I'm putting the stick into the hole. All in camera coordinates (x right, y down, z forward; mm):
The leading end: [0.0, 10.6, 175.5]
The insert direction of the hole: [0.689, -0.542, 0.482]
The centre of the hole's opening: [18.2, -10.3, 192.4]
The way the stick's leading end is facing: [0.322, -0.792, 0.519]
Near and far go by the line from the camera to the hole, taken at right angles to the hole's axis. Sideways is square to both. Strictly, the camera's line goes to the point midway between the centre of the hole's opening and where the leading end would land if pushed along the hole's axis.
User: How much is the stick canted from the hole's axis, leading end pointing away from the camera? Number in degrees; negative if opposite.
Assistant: 5.2

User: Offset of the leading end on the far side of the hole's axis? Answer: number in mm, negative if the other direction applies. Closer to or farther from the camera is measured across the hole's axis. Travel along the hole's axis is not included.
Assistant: -1.4

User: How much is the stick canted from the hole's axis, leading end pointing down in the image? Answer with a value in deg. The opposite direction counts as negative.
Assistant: -25.2

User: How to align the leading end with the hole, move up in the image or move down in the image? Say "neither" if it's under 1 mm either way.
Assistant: up
